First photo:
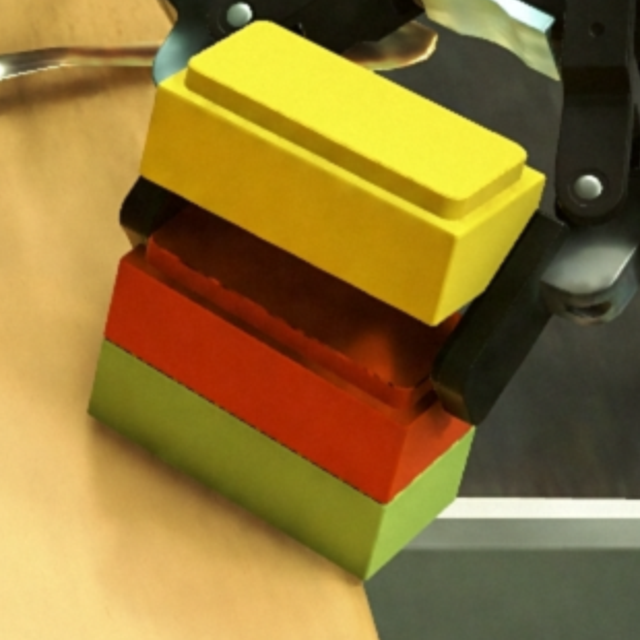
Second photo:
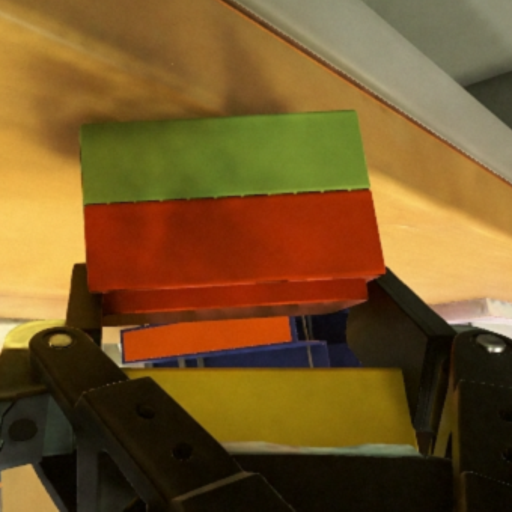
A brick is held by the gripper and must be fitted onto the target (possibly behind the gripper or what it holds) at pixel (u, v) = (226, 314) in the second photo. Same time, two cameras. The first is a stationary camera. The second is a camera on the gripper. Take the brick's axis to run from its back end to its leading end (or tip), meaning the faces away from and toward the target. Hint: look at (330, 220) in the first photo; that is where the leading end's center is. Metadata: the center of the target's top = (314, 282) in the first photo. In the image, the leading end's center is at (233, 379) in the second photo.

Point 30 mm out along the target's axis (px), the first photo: (346, 154)
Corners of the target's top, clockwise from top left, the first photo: (141, 238), (225, 174), (487, 326), (407, 395)
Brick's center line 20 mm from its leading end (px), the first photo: (353, 125)
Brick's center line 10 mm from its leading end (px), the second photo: (237, 425)
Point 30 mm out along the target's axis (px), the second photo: (242, 450)
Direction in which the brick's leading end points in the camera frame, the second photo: [0.00, -0.92, 0.39]
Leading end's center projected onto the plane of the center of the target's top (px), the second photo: (226, 314)
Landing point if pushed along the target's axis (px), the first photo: (314, 282)
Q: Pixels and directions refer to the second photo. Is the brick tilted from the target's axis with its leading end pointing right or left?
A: Right
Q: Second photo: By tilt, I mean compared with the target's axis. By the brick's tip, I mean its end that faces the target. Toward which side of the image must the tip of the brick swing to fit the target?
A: Left
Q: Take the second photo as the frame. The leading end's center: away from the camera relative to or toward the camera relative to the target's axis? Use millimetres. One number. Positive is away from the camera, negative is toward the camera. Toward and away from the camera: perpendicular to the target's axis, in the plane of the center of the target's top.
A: -0.2
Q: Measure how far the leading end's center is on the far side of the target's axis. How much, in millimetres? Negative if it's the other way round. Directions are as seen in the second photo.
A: -0.2
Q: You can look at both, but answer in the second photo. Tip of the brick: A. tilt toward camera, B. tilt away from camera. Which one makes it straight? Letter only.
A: A
